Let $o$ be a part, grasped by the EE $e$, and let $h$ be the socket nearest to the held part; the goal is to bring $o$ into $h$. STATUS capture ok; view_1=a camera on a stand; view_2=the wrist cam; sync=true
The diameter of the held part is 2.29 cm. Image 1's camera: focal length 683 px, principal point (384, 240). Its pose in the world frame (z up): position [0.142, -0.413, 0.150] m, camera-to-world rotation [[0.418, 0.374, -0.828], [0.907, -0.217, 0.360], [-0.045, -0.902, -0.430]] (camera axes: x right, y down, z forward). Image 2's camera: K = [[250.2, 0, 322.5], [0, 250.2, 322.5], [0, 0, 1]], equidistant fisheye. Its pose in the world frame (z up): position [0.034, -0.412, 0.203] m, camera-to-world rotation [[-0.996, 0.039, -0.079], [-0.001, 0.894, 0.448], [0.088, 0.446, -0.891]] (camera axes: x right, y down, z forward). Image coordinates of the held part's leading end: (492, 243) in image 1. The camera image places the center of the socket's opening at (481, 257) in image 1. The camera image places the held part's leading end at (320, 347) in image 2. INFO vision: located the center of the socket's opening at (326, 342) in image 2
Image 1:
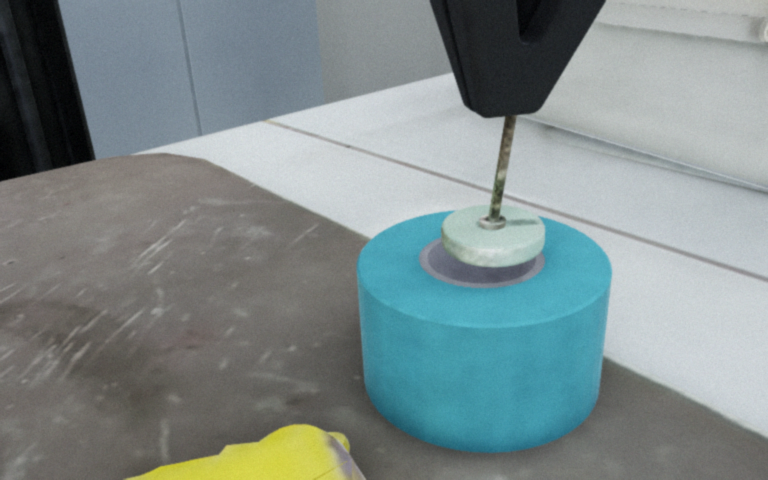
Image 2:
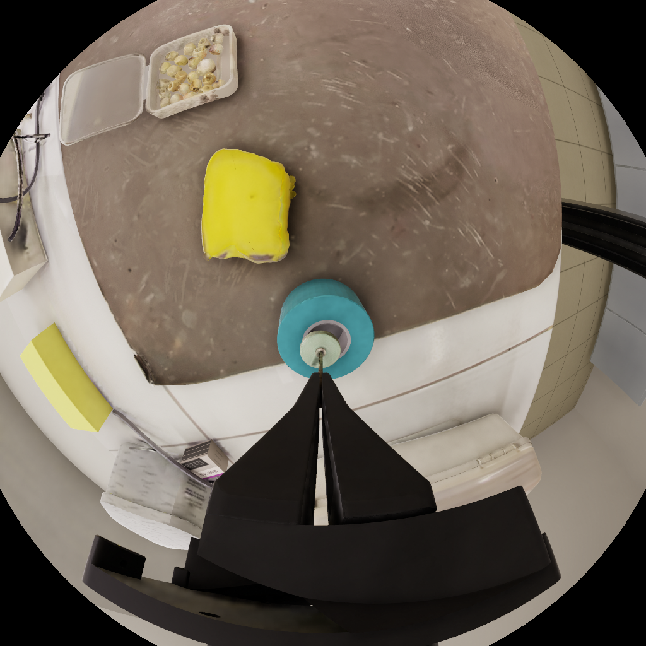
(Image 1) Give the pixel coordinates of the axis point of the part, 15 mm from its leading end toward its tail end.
(493, 182)

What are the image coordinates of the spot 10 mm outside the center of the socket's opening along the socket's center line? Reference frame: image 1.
(481, 218)

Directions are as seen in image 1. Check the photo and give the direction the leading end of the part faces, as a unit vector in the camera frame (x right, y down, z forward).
[0.06, 0.89, 0.46]

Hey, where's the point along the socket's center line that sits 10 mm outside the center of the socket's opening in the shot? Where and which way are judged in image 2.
(328, 351)

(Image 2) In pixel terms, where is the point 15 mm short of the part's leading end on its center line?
(321, 362)

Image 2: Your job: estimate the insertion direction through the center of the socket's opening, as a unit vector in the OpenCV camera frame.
[-0.09, -0.45, 0.89]

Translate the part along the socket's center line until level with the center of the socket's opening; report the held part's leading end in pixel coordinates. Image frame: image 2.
(319, 342)

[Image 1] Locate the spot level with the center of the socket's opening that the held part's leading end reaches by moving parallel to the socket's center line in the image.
(491, 264)

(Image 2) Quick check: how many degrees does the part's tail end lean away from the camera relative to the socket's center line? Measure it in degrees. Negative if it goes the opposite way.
-2

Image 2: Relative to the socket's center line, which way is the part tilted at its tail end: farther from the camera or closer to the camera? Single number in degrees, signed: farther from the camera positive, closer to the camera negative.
-2

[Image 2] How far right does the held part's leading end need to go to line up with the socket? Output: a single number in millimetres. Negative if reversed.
4.3
